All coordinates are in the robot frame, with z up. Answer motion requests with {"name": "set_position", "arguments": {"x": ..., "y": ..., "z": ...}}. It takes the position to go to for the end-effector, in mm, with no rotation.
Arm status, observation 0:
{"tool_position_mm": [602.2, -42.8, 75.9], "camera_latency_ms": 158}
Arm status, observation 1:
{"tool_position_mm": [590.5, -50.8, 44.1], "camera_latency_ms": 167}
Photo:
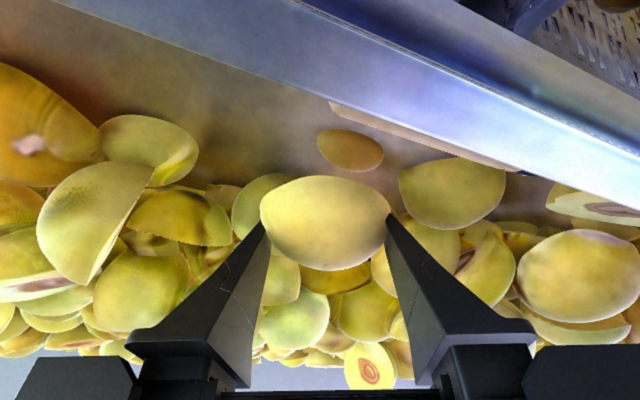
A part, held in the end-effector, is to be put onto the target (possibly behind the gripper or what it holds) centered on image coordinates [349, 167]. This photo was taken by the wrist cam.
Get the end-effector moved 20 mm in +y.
{"name": "set_position", "arguments": {"x": 590.5, "y": -30.8, "z": 44.1}}
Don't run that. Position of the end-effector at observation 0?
[602.2, -42.8, 75.9]
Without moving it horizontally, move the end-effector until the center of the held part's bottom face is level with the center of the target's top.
{"name": "set_position", "arguments": {"x": 590.5, "y": -50.8, "z": 17.3}}
